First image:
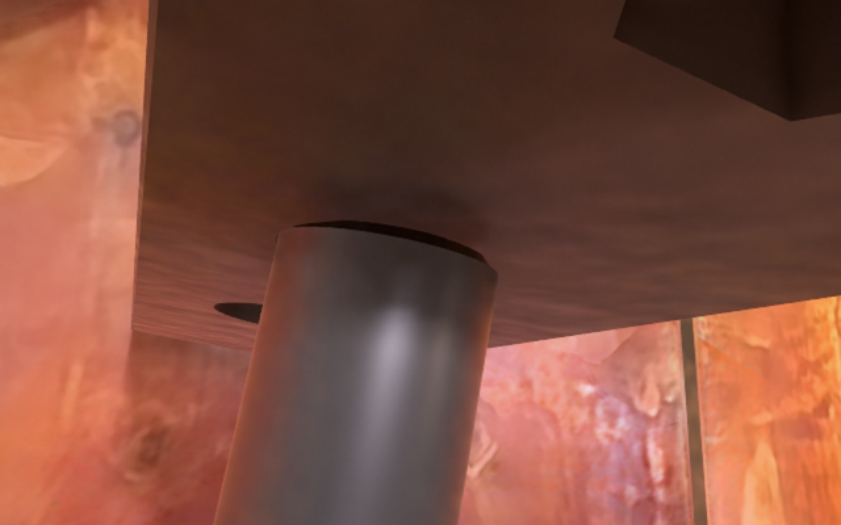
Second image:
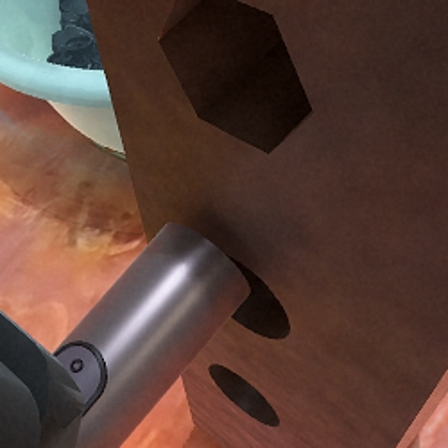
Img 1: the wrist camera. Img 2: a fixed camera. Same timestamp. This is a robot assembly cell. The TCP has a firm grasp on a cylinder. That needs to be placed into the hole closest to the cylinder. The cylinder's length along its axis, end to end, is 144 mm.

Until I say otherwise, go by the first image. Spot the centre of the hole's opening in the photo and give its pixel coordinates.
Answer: [384, 260]
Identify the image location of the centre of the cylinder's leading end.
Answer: [389, 258]
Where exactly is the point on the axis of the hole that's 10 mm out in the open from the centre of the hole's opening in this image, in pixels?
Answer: [372, 337]
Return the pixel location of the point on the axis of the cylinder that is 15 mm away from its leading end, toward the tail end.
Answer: [360, 405]
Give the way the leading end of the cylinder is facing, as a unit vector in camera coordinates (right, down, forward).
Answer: [0.18, -0.97, 0.17]
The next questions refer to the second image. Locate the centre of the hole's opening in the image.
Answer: [238, 295]
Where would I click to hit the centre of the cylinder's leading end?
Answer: [206, 260]
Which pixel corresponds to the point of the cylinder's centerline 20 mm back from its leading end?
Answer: [144, 332]
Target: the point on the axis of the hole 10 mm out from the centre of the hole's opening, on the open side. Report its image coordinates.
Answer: [210, 326]
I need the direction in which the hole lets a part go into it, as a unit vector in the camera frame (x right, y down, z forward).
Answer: [0.68, -0.70, 0.22]
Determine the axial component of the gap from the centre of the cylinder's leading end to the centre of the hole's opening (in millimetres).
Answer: 4.1
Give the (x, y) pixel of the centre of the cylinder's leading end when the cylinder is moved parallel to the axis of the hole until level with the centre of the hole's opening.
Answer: [219, 247]
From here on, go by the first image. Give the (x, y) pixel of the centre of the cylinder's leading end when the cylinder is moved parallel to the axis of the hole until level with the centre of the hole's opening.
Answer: [394, 220]
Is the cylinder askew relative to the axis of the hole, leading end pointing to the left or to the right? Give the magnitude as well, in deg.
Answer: 2° right
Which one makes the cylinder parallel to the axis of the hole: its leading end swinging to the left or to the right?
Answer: Left
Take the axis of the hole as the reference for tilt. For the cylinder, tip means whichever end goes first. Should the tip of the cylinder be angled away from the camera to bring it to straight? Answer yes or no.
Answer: yes
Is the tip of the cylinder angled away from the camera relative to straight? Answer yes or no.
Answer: no
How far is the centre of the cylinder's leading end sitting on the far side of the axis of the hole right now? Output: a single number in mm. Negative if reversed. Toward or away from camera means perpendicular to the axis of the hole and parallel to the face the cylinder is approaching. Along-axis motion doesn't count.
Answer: -15.7
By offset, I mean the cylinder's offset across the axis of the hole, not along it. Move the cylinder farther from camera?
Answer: Yes
